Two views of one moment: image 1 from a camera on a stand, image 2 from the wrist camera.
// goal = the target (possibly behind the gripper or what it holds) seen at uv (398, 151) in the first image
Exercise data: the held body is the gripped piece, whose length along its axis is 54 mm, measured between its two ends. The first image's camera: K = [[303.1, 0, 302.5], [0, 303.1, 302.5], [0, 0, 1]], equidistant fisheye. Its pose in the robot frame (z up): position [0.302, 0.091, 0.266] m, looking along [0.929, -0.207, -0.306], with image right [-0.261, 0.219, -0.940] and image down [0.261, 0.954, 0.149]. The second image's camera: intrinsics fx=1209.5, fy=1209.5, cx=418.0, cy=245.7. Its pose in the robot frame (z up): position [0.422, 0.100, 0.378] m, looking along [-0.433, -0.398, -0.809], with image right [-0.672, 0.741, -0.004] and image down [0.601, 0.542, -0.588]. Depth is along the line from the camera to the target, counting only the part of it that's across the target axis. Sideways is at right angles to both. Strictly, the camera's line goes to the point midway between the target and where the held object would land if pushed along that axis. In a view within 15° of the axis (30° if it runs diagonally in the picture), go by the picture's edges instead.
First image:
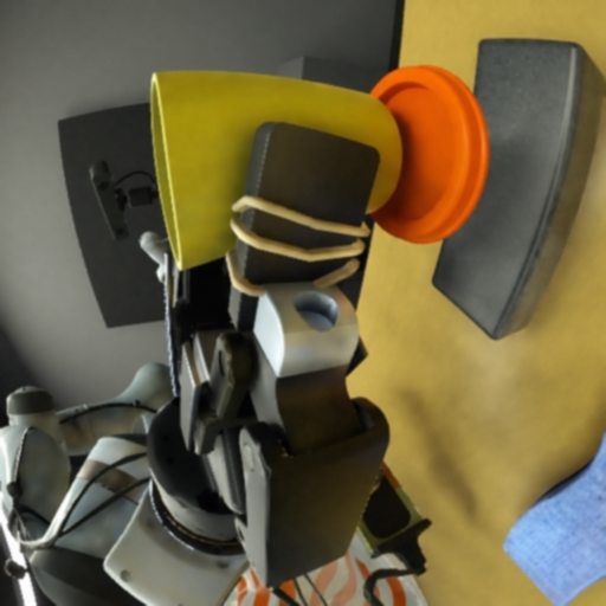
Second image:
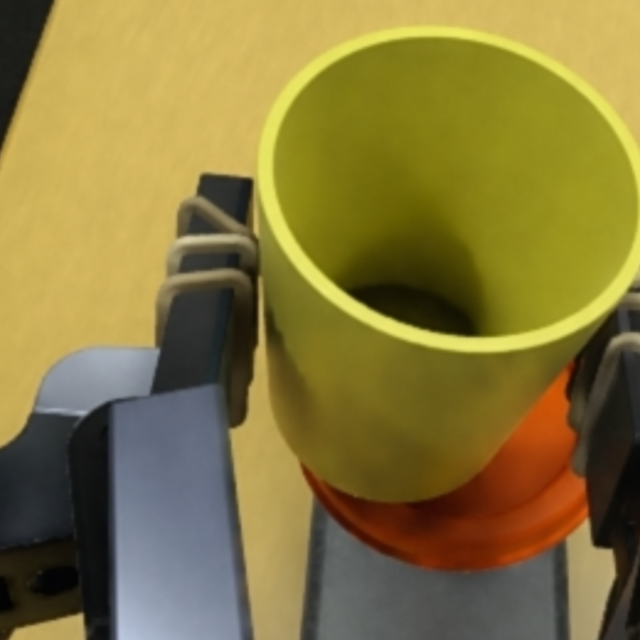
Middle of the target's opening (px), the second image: [459, 395]
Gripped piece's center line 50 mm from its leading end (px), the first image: [177, 169]
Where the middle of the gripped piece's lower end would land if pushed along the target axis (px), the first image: [377, 154]
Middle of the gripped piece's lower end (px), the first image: [357, 153]
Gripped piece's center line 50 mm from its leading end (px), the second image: [453, 193]
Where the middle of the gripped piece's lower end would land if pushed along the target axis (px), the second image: [391, 410]
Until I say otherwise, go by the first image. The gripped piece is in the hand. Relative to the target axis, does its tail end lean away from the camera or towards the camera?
Towards
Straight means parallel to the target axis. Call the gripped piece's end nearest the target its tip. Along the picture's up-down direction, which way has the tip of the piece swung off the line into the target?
Upward
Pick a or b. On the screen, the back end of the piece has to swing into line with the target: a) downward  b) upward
b
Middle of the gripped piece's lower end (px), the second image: [390, 389]
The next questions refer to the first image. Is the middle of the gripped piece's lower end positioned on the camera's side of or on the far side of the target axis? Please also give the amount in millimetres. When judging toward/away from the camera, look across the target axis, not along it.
Far side, 10.6 mm
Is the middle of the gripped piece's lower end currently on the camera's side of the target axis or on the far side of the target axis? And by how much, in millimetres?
Far side, 10.6 mm
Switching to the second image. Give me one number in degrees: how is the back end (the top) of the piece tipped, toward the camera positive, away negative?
+2°
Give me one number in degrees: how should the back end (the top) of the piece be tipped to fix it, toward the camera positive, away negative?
-2°
